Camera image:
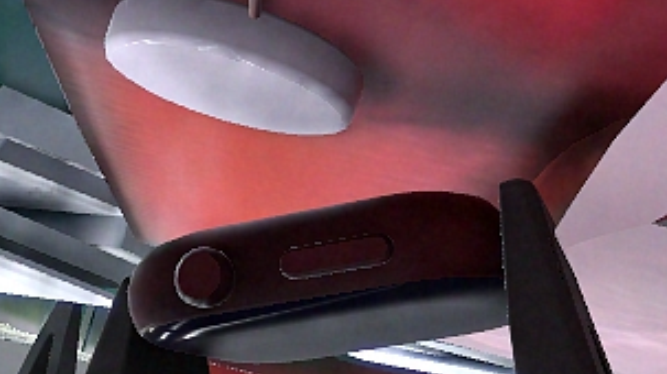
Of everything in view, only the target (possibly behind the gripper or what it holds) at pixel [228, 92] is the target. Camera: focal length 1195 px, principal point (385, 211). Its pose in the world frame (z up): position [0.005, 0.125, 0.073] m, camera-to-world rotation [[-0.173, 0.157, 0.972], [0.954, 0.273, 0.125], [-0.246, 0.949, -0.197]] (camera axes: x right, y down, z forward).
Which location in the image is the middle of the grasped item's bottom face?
(340, 236)
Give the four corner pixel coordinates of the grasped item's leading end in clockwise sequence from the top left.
(114, 238), (471, 171), (530, 234), (244, 284)
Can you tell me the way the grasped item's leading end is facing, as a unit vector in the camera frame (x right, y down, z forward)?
[-0.12, -0.97, 0.23]
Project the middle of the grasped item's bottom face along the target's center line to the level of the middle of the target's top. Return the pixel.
(366, 138)
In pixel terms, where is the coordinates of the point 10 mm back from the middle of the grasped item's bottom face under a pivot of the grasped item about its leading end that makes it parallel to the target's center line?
(318, 318)
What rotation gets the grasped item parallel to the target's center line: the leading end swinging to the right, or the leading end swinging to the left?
Right
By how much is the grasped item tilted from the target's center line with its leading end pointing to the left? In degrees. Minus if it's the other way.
21
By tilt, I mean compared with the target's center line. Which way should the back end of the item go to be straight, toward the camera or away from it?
Away from the camera, by 5°.
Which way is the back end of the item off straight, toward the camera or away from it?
Toward the camera, by 5°.
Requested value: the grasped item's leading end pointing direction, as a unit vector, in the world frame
[0.10, -0.35, -0.93]
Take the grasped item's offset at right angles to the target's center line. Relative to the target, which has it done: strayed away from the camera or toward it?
away
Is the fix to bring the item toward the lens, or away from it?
Toward the lens, 3 mm.
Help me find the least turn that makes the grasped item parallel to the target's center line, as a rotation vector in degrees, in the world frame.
[20, 6, 0]
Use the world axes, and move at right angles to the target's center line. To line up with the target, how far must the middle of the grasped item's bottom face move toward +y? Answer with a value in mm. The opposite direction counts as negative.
-17
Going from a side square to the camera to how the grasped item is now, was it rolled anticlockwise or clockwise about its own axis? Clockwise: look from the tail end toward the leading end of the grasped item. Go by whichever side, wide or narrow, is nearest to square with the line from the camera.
Anticlockwise
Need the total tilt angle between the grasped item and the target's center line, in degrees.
21
